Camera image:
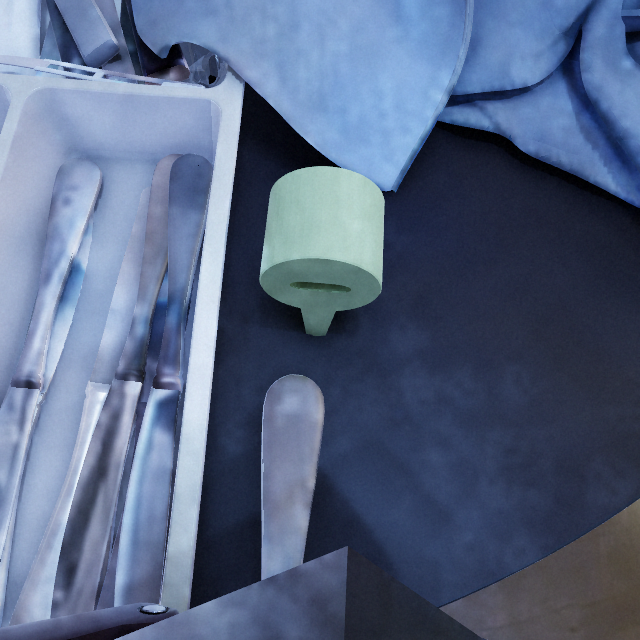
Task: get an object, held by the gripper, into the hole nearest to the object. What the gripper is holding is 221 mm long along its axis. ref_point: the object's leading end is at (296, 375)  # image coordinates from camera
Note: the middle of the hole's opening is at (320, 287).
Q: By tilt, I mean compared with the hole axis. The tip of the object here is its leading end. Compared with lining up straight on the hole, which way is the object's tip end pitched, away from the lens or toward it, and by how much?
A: Away from the lens, 6°

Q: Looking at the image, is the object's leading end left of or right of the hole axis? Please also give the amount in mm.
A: 6.0 mm left

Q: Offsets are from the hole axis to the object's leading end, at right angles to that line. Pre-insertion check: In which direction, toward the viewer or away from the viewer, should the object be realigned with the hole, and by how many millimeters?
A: Toward the viewer, 2.3 mm

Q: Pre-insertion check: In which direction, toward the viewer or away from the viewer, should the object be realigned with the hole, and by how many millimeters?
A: Toward the viewer, 2.3 mm
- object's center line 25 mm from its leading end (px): (291, 444)
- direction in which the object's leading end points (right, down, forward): [0.05, -0.88, 0.47]
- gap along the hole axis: 34.1 mm
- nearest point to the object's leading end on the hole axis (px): (313, 374)
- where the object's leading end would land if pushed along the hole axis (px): (304, 288)
